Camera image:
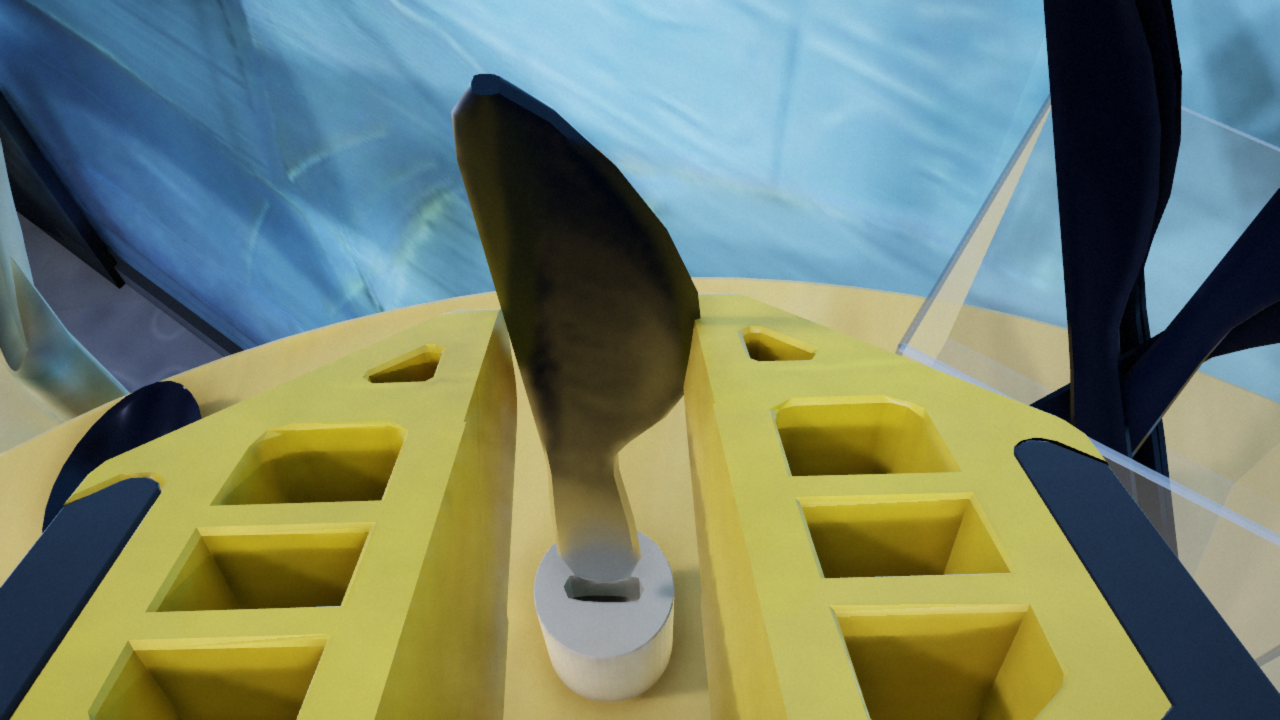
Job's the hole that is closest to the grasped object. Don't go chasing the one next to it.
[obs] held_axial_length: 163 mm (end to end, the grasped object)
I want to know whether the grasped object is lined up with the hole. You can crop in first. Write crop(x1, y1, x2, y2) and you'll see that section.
crop(520, 470, 720, 670)
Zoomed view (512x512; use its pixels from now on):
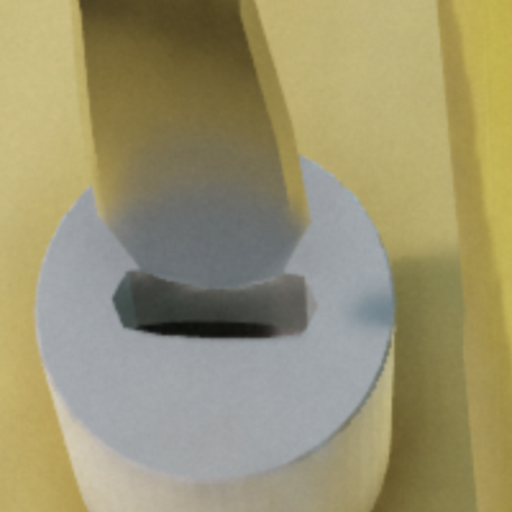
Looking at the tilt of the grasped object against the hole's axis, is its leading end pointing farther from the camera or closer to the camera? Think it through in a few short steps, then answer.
If it were straight, the grasped object would be seen about 19° from end-on
It's seen about 10° from end-on
Its back end leans 19 - 10 = 9° closer to the camera, so its leading end points farther from the camera
Final answer: farther
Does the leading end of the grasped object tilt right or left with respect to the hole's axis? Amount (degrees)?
left, 1°
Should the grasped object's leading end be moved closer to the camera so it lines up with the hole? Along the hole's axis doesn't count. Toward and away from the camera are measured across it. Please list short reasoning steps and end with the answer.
Leading end at (211, 269), hole at (214, 302)
Gap along the axis ≈ 13.9 mm
Pushed straight in, it lands at (219, 329)
Its miss has a component of 27.5 px closer to the camera
Scale that way ≈ 12.81 px/mm
Offset = 27.5 / 12.81 = 2.1 mm
Final answer: no
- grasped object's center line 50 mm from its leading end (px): (205, 119)
